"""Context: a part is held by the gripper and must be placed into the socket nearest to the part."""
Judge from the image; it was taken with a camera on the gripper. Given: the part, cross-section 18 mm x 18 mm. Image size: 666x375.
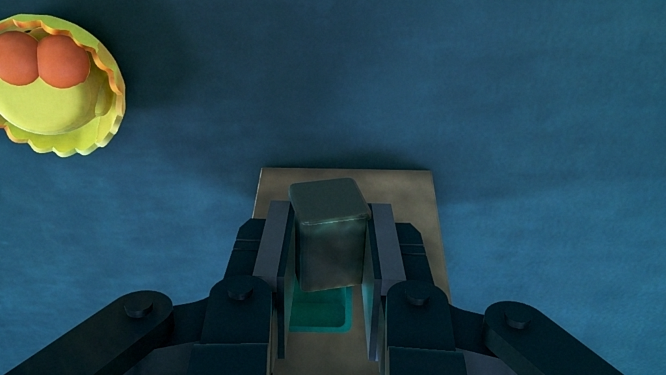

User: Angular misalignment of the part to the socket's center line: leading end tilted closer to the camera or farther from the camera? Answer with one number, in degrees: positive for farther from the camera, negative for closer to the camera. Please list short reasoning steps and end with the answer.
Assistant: If it were straight, the part would be seen about 42° from end-on
It's seen about 50° from end-on
Its rear end leans 50 - 42 = 8° farther from the camera, so its leading end points closer to the camera
Answer: -8
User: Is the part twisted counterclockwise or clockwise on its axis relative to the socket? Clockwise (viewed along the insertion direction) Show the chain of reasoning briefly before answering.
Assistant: Across its leading end, its midline runs from (294, 272) to (358, 263)
Matched to the socket, that would run from (293, 266) to (360, 269)
So it's rolled about 15° counterclockwise
Answer: Counterclockwise
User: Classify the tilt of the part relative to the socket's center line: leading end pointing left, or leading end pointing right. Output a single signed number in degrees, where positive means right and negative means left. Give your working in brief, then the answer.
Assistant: Leading end at (326, 267)
20 mm back along its center line: (328, 207)
If it were straight, that would be at (326, 213)
The difference has a component of 2.5 px right
At about 3.97 px/mm, that's 2.5 / 3.97 = 0.6 mm
Its rear end leans asin(0.6 / 20) = 2° that way, so its leading end points left
Answer: -2
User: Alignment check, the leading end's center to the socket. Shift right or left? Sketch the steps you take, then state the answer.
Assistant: Leading end at (326, 267), socket at (312, 298)
Gap along the axis ≈ 13.0 mm
Pushed straight in, it lands at (327, 298)
Its miss has a component of 15.1 px right
Scale that way ≈ 3.51 px/mm
Offset = 15.1 / 3.51 = 4.3 mm
Answer: Left
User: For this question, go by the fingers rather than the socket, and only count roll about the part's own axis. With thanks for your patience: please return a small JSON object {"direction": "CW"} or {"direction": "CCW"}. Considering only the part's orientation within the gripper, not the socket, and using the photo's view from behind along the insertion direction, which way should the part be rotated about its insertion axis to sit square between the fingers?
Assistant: {"direction": "CW"}
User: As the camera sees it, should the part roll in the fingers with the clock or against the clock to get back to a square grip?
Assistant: with the clock
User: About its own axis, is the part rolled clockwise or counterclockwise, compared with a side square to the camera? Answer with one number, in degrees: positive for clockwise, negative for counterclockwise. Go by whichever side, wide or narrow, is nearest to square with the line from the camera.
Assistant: -15
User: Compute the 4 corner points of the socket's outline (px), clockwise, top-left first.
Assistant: (281, 272), (346, 274), (345, 327), (275, 325)
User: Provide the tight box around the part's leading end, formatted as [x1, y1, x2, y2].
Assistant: [288, 243, 368, 295]
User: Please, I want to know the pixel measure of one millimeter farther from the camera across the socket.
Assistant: 2.8
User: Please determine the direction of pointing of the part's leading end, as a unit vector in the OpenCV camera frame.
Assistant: [-0.03, 0.84, 0.54]
